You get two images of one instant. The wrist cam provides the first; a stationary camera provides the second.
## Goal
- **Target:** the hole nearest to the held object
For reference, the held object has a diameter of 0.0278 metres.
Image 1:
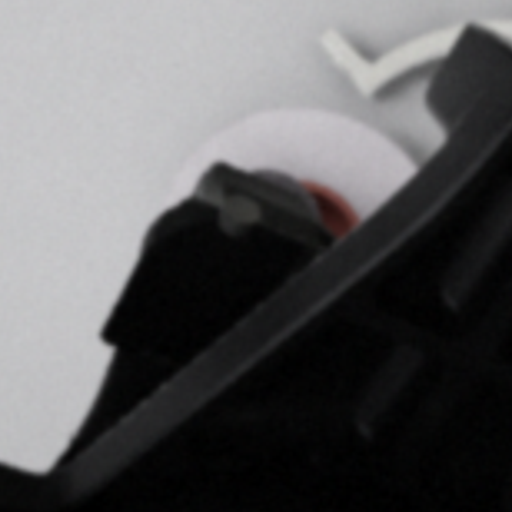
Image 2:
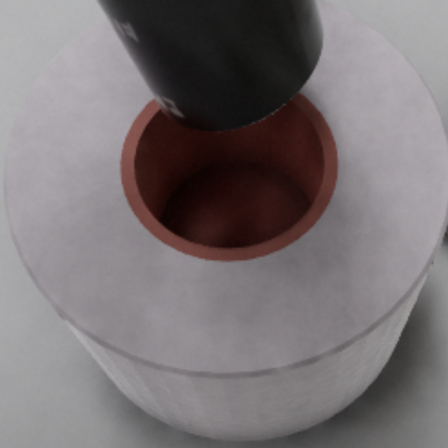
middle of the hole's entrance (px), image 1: (296, 249)
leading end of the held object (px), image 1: (269, 222)
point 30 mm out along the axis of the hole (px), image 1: (287, 262)
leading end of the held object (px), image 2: (238, 63)
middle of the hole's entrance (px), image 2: (229, 162)
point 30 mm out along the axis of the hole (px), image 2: (209, 3)
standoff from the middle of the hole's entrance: 11 mm
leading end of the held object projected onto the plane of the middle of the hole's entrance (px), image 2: (242, 114)
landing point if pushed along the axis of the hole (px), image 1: (273, 220)
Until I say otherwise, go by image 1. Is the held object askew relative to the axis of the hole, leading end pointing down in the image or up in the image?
up
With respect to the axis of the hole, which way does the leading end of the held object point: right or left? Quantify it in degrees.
right, 14°
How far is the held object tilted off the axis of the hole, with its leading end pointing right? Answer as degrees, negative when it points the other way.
14
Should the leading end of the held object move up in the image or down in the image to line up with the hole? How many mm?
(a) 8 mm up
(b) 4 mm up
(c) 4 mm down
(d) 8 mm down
d
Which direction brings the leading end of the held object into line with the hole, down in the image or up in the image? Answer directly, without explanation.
down
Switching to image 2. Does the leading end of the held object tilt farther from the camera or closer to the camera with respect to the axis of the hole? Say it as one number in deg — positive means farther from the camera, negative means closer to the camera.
-6
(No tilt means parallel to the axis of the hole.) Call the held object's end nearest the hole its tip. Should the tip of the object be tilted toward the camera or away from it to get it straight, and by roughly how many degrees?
Away from the camera, 6°
